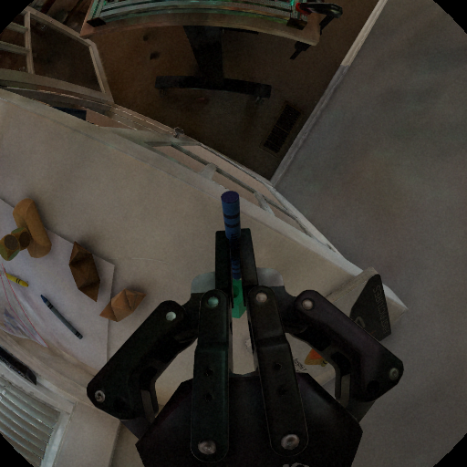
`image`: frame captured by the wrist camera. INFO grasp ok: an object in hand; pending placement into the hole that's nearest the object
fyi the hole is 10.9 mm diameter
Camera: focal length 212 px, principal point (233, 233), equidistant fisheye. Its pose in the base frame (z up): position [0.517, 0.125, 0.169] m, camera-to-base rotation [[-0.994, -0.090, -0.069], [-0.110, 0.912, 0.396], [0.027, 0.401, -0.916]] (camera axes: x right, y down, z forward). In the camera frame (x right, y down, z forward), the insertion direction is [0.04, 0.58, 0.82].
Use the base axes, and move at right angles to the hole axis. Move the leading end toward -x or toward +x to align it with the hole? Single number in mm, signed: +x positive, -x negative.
3.6
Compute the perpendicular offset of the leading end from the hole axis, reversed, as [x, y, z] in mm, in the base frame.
[3.6, 5.1, 7.3]
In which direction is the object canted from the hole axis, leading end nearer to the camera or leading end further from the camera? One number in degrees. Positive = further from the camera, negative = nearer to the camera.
-2
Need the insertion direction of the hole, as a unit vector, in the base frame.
[-0.15, 0.84, -0.51]
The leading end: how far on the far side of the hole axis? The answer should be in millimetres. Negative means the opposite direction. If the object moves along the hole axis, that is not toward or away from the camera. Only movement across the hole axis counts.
8.4
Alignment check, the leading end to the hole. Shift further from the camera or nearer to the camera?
Nearer
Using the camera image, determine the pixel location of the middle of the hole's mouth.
(232, 291)
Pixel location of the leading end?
(237, 280)
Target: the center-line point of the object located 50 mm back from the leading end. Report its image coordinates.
(234, 243)
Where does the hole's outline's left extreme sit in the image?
(225, 292)
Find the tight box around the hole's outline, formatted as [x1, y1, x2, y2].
[225, 285, 239, 298]
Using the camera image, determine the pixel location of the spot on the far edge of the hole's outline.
(231, 285)
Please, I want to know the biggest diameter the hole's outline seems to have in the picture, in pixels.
14 px
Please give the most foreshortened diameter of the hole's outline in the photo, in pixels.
13 px
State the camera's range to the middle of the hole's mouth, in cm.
16.2 cm
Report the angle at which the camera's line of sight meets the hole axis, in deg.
20°
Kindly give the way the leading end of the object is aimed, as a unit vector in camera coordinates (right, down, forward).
[0.05, 0.60, 0.80]
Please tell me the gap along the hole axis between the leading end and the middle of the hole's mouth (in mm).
1.8 mm
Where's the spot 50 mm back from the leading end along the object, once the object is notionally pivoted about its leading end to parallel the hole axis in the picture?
(234, 245)
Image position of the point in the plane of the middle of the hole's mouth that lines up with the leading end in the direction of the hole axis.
(237, 280)
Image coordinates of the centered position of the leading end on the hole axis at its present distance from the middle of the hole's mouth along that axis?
(232, 290)
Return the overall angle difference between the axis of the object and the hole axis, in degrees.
2°
